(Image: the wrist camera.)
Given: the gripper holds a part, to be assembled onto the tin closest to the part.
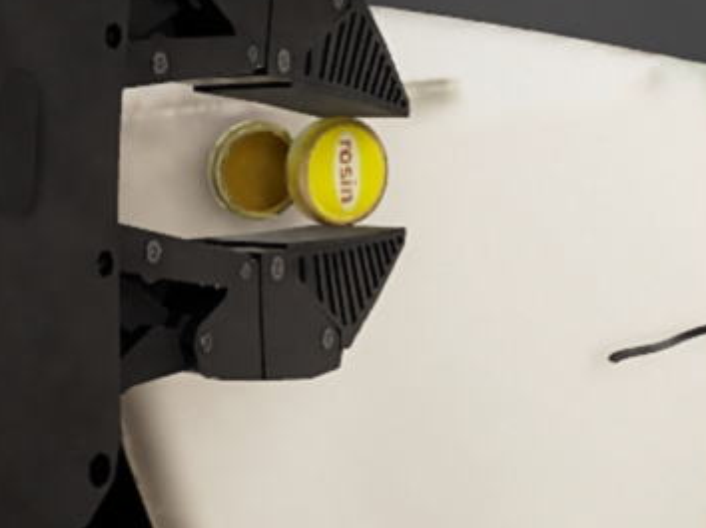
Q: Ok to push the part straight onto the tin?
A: No. Swing the part's back end 15° to the left and 3° toward the bottom of the picture, pivoting on its leading end. Shift the part 15.7 mm to the left. Then push it straight on.
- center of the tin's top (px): [263, 172]
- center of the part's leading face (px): [331, 171]
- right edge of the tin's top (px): [305, 168]
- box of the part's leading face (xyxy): [285, 117, 374, 225]
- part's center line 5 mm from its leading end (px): [340, 171]
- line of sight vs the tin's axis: 13°
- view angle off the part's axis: 32°
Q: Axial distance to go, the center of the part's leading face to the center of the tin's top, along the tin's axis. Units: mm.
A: Hard to tell when looking along the axis: roughly 16 to 41 mm. A side view would settle it.
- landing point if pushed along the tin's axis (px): [312, 166]
